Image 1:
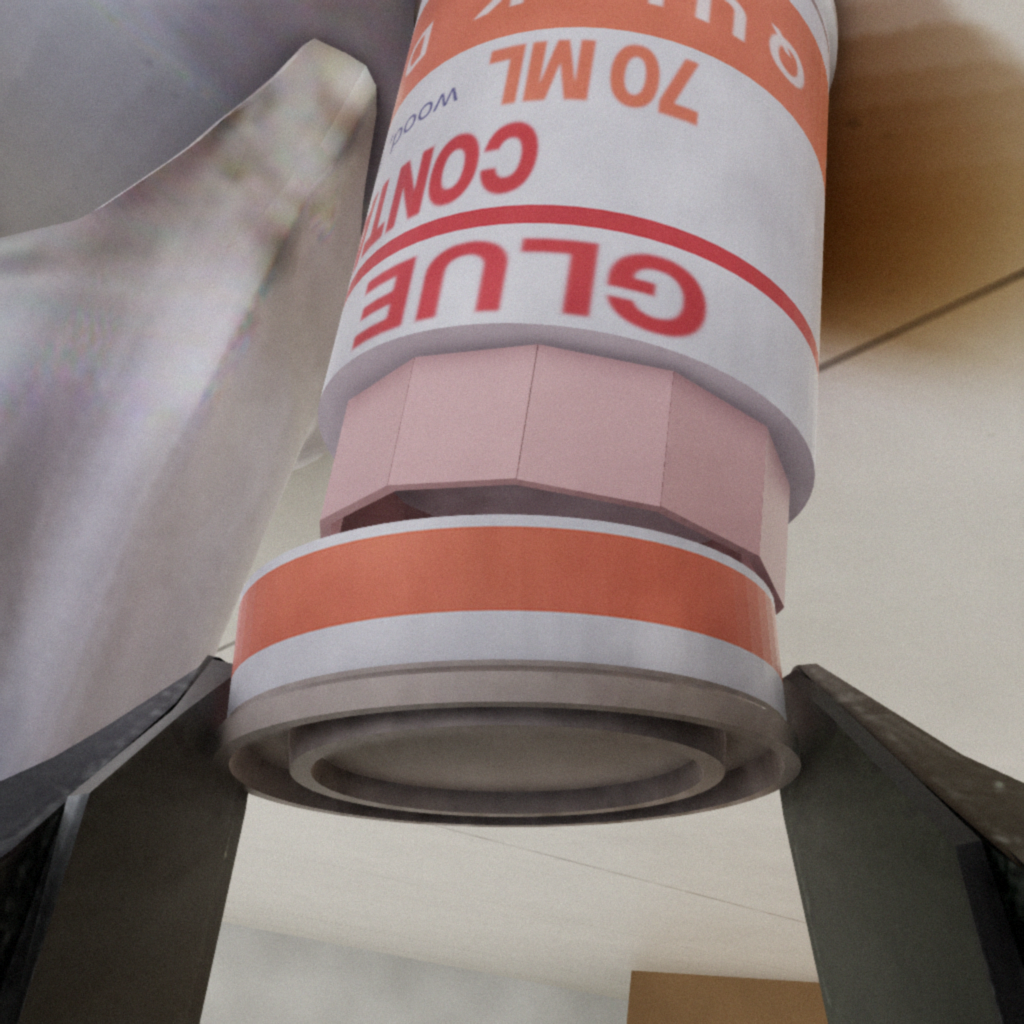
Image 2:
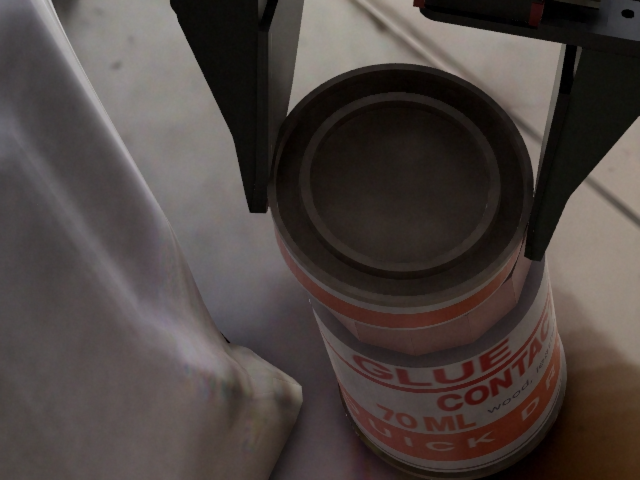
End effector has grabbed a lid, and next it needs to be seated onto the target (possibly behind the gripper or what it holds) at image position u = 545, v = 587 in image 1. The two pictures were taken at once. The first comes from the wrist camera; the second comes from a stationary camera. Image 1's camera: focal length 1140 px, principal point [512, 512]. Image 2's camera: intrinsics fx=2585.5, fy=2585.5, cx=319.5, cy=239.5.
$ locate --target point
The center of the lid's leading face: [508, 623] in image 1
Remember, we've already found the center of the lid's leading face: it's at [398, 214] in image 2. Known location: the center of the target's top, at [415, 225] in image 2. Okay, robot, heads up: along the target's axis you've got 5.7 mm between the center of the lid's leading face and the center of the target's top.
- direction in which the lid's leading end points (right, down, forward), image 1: [0.00, -0.91, 0.42]
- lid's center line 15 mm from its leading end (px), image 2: [399, 188]
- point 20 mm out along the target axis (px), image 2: [406, 190]
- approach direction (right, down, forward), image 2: [0.14, 0.46, 0.88]
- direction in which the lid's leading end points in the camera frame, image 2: [0.00, 0.43, 0.90]
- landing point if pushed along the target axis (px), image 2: [400, 223]
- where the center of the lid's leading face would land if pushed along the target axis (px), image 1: [514, 582]

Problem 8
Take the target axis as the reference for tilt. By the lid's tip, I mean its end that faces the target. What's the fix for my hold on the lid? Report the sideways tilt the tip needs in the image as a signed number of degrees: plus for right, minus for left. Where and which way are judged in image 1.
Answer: 8°

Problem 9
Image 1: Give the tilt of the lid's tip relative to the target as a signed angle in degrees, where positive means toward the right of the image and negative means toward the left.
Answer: -8°

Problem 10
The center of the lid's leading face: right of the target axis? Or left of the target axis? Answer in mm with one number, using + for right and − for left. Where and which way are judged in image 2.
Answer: -3.7

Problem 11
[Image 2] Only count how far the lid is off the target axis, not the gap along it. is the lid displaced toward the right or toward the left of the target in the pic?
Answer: toward the left
